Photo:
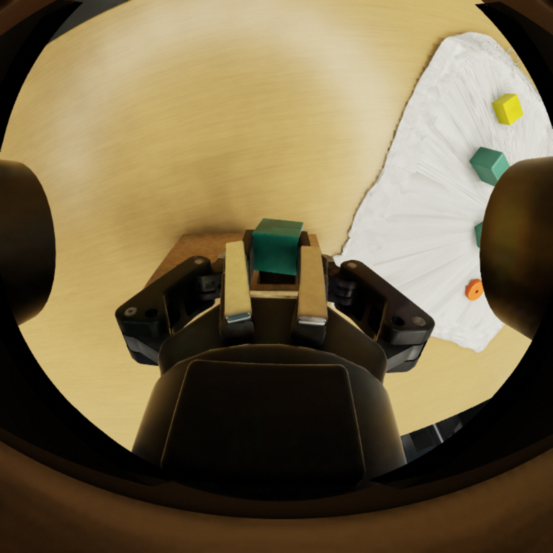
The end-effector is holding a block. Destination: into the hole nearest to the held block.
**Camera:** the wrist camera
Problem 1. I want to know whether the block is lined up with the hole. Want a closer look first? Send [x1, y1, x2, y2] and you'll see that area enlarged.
[230, 170, 380, 320]
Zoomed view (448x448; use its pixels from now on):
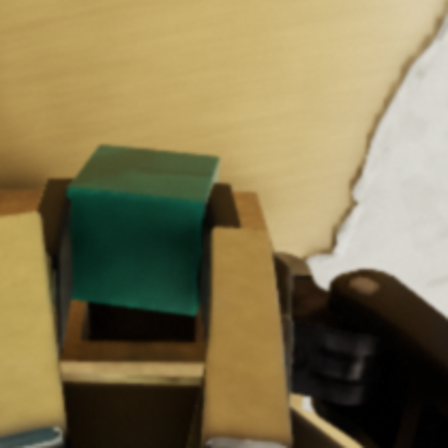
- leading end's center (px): [143, 279]
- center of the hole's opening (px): [142, 312]
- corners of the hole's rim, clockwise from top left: [87, 284], [197, 286], [203, 342], [80, 340]
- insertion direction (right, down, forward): [-0.01, 0.86, 0.52]
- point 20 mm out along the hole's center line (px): [143, 241]
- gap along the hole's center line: 16 mm
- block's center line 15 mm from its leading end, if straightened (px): [144, 220]
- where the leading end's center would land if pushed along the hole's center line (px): [143, 338]
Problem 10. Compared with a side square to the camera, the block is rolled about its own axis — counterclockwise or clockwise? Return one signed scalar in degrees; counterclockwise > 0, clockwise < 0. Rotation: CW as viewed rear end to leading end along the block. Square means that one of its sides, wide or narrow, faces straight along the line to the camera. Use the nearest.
-11
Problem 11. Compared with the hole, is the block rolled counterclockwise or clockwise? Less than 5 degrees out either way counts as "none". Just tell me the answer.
clockwise
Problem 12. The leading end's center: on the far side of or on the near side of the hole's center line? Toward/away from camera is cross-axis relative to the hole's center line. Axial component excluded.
near side
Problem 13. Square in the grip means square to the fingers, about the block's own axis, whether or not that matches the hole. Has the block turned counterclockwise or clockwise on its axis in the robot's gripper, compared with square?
clockwise
